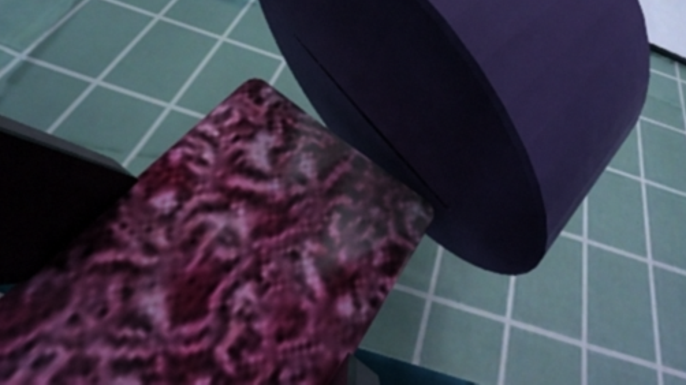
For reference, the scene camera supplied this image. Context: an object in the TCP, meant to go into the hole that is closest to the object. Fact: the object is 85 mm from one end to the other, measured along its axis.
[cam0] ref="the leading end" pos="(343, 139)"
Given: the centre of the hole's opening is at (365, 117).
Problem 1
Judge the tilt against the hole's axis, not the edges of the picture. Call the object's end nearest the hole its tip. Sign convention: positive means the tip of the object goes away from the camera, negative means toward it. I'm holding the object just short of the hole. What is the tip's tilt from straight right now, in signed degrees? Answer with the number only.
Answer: 2

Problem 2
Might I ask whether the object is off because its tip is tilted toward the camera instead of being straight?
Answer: No

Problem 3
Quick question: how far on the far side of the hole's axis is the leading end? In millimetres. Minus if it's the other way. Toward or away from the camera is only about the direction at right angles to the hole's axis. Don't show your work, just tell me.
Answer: +6

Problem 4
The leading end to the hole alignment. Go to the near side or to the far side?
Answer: Near side

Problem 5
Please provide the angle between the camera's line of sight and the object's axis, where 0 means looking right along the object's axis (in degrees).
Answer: 77

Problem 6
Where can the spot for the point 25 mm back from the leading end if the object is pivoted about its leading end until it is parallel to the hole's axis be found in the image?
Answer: (246, 212)

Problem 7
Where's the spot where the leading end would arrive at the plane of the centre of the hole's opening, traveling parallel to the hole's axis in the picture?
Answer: (362, 125)

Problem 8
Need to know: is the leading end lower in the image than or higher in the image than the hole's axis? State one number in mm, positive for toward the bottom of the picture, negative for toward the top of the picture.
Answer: +1

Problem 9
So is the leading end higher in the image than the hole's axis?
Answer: No

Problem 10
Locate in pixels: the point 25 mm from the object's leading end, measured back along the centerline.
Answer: (265, 232)
